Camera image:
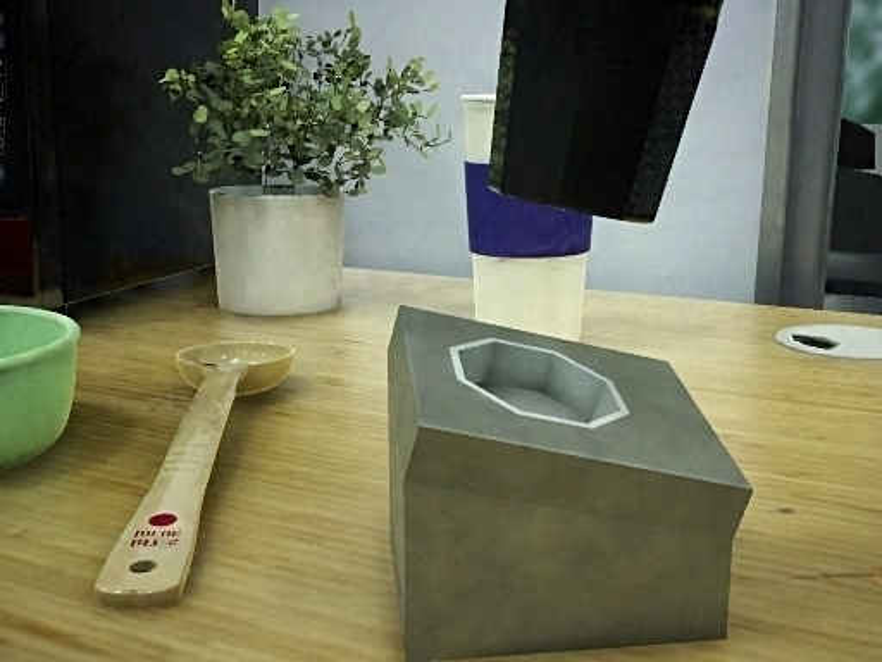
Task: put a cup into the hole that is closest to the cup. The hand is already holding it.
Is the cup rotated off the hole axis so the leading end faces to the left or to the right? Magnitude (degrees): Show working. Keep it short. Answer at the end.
Leading end at (568, 206)
50 mm back along its center line: (604, 48)
If it were straight, that would be at (617, 51)
The difference has a component of 14.6 px to the left
At about 3.27 px/mm, that's 14.6 / 3.27 = 4.5 mm
Its back end leans asin(4.5 / 50) = 5° that way, so its leading end points to the right
Answer: Right, 5°

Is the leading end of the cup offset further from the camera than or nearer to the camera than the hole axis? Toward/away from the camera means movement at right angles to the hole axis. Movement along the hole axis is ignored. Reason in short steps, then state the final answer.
Leading end at (568, 206), hole at (538, 380)
Gap along the axis ≈ 58.6 mm
Pushed straight in, it lands at (516, 369)
Its miss has a component of 3.3 px further from the camera
Scale that way ≈ 1.12 px/mm
Offset = 3.3 / 1.12 = 2.9 mm
Answer: Further

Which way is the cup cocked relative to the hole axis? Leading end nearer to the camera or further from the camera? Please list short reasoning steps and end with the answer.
If it were straight, the cup would be seen about 77° from end-on
It's seen about 87° from end-on
Its back end leans 87 - 77 = 10° further from the camera, so its leading end points nearer to the camera
Answer: Nearer

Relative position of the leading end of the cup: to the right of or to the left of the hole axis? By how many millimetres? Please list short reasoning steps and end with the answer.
Leading end at (568, 206), hole at (538, 380)
Gap along the axis ≈ 58.6 mm
Pushed straight in, it lands at (516, 369)
Its miss has a component of 23.5 px to the left
Scale that way ≈ 2.99 px/mm
Offset = 23.5 / 2.99 = 7.9 mm
Answer: Left, 7.9 mm
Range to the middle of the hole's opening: 37.6 cm
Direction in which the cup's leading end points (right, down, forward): [-0.20, 0.96, 0.18]
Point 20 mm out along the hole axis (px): (555, 326)
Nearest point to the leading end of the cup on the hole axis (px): (591, 216)
